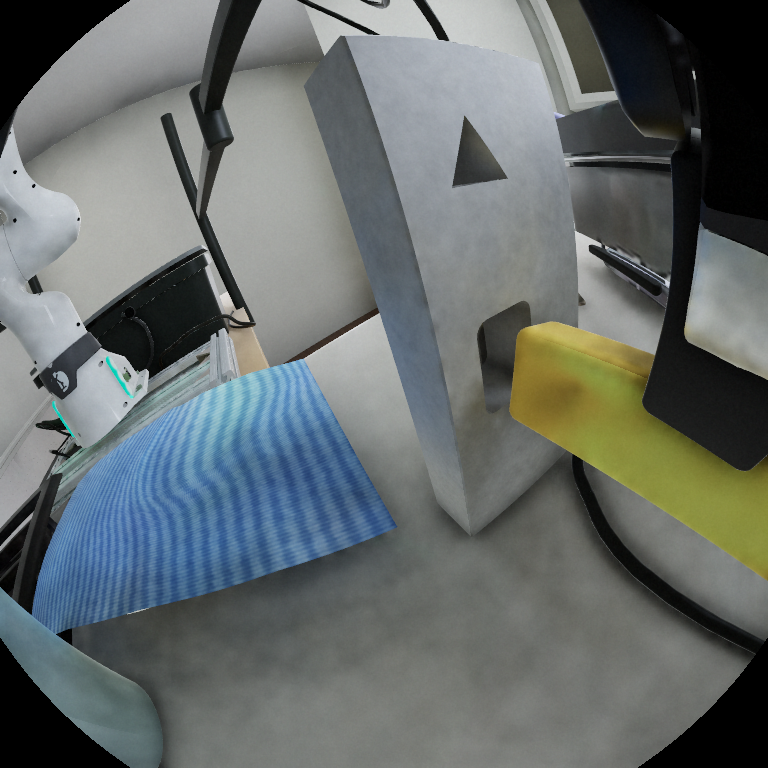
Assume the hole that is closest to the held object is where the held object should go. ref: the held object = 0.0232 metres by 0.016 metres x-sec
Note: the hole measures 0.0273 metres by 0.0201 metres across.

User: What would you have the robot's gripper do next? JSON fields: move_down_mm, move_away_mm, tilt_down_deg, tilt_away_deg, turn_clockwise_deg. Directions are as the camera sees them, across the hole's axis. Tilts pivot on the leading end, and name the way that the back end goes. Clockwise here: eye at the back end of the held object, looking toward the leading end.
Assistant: {"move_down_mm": 0.0, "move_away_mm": -0.2, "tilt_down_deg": 1, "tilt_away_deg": 1, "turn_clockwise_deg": -14}

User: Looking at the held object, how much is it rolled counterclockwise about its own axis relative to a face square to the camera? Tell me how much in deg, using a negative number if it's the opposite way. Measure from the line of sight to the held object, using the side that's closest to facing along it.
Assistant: 27

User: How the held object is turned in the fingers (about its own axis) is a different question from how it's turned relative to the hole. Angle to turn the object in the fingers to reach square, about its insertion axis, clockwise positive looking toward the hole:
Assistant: -32°

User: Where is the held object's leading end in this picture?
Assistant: (528, 367)

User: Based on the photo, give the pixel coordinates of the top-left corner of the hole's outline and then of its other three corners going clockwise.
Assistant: (474, 326), (529, 295), (533, 382), (486, 419)

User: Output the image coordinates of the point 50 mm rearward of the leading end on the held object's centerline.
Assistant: (722, 462)

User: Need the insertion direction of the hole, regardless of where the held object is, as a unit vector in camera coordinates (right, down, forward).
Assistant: [-0.48, -0.37, 0.80]

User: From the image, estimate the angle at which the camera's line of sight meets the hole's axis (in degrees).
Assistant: 55°

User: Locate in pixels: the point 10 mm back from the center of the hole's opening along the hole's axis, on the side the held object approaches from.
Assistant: (540, 372)

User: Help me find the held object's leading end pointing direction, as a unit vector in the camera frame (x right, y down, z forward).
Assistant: [-0.48, -0.35, 0.80]

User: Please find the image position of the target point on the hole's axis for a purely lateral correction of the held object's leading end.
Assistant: (528, 366)

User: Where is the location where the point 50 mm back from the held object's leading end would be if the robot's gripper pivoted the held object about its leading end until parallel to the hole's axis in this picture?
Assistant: (720, 465)

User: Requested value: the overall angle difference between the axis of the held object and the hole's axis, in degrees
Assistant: 1°
